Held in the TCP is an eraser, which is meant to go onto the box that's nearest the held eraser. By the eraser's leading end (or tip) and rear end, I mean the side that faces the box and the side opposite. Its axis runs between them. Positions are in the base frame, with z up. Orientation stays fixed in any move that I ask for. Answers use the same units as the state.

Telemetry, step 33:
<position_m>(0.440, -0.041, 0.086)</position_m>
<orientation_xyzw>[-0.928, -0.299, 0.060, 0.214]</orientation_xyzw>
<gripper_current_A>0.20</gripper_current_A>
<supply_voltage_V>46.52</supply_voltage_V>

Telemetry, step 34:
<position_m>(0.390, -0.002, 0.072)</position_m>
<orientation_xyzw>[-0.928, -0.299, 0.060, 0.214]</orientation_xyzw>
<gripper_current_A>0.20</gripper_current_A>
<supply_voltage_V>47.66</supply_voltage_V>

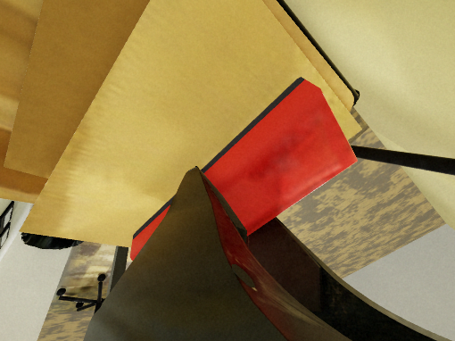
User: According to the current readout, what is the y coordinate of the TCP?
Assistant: -0.002
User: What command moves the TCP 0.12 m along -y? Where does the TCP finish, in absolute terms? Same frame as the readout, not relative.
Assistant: (0.390, -0.122, 0.072)
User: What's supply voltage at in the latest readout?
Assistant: 47.66 V
